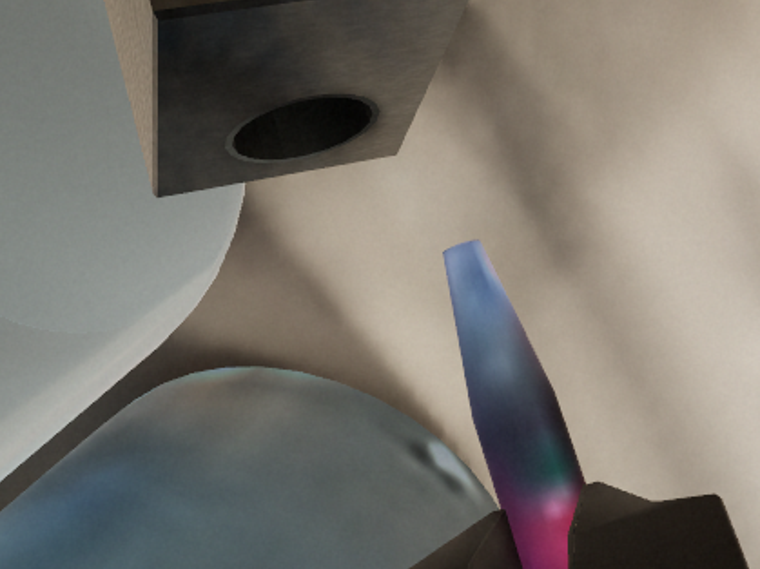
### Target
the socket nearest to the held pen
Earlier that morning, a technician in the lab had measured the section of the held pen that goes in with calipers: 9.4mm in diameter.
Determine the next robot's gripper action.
Tilt the held pen's back end 2 degrees left and 3 degrees closer to the camera, pivoting on its leading end. Move the held pen 12.7 mm left and 11.6 mm closer to the camera. Then slide it straight in.
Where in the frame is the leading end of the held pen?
(461, 247)
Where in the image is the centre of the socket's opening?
(303, 129)
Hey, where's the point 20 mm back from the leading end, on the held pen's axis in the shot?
(518, 420)
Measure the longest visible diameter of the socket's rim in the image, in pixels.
144
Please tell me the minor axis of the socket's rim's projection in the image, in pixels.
54
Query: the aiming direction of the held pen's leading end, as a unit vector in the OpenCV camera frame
[-0.31, -0.95, 0.09]
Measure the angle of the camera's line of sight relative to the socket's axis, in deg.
68
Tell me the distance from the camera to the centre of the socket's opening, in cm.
13.2 cm
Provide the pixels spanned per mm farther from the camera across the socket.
3.7
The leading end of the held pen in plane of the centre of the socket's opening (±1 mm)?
No
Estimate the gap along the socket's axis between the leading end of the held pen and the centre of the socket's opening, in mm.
13.2
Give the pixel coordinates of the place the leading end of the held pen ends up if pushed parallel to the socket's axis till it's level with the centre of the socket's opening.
(429, 136)
